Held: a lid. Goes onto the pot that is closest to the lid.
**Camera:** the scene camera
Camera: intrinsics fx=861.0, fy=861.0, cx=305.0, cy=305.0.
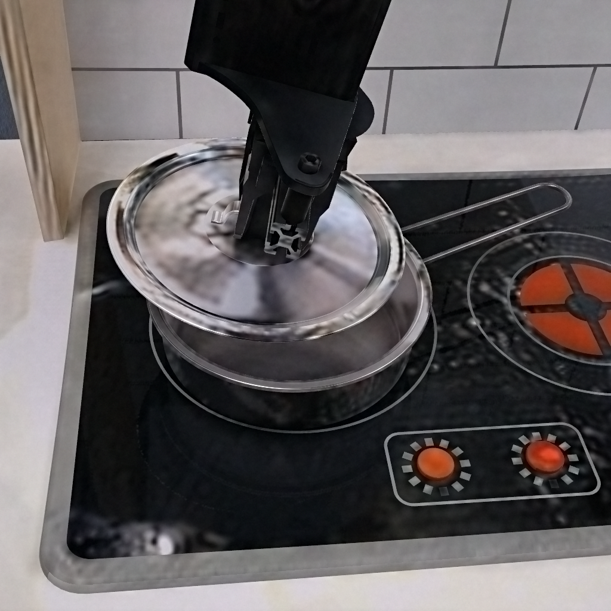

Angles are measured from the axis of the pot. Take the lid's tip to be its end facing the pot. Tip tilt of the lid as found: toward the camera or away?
As found, the tip is tilted 2° away from the camera.

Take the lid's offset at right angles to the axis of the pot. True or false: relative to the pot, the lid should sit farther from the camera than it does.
False

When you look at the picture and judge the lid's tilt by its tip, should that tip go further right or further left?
The tip should go further right.

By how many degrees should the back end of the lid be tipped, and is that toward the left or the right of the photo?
7°, toward the left.

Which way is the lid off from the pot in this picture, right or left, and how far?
Left, 11 mm

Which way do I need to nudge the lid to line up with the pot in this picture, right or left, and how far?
Right, 11 mm

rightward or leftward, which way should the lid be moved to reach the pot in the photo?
rightward
